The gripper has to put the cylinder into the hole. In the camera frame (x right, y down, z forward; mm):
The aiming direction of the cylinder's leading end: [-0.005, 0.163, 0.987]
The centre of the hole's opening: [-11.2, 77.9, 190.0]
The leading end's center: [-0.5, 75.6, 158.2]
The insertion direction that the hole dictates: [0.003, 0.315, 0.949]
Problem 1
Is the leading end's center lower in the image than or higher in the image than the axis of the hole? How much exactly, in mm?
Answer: 7.8 mm lower
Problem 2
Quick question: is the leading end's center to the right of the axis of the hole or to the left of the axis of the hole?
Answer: Right
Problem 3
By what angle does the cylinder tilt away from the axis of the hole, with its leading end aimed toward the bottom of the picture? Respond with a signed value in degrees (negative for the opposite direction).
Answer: -9
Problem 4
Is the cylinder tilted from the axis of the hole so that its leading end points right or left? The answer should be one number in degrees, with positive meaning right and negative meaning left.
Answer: 0
